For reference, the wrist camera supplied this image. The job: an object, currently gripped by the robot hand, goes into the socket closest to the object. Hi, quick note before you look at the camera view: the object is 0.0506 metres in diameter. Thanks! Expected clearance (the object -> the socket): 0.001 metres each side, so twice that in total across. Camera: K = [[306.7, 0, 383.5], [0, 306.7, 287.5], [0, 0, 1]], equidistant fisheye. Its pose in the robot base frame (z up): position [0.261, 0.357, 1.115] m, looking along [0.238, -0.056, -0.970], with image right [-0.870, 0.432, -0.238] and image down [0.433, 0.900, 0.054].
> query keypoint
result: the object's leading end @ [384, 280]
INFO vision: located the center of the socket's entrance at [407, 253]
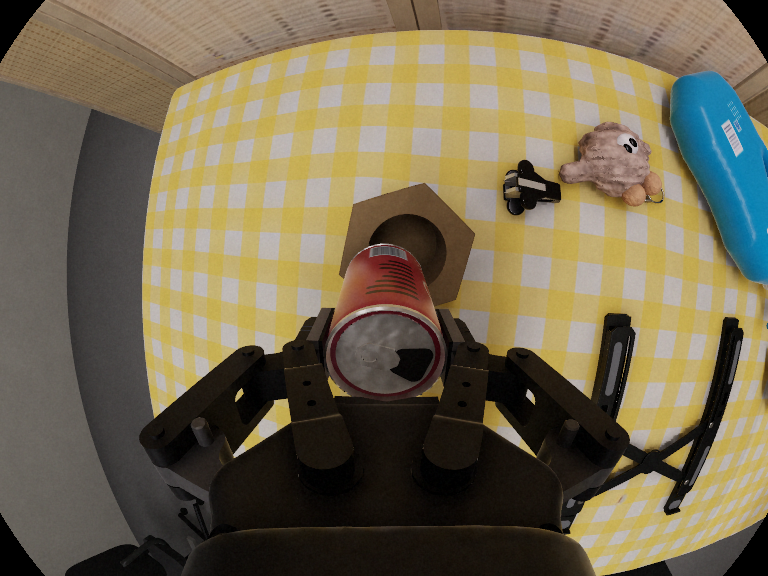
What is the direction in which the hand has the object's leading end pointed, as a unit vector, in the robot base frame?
[0.04, -0.42, -0.91]

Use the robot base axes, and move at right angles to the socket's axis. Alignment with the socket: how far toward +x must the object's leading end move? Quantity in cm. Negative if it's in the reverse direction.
-2.1

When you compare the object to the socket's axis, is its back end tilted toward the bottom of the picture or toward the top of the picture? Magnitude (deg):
7° down

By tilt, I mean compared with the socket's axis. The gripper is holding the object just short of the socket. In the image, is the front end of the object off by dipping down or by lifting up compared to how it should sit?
up

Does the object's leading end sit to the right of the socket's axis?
No

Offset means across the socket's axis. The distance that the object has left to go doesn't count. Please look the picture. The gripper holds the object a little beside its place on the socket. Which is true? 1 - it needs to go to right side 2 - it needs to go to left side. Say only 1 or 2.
1

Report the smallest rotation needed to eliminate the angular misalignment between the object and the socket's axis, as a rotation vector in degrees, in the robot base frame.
[6, -3, 2]

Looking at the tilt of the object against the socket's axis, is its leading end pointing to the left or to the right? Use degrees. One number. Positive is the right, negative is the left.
0

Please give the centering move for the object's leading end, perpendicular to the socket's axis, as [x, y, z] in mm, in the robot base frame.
[-21.1, -7.1, 0.1]

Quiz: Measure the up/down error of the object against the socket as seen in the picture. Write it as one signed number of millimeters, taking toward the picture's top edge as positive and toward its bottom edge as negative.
-16 mm

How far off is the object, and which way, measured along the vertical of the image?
16 mm toward the bottom
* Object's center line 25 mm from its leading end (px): [384, 297]
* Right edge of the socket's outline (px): [446, 254]
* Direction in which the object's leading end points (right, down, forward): [0.00, -0.41, 0.91]

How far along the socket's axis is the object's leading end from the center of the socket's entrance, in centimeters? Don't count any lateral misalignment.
Hard to tell when looking along the axis: probably 0.1 to 2.2 cm. A side view would settle it.
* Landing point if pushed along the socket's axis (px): [384, 277]
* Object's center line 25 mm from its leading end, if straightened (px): [384, 292]
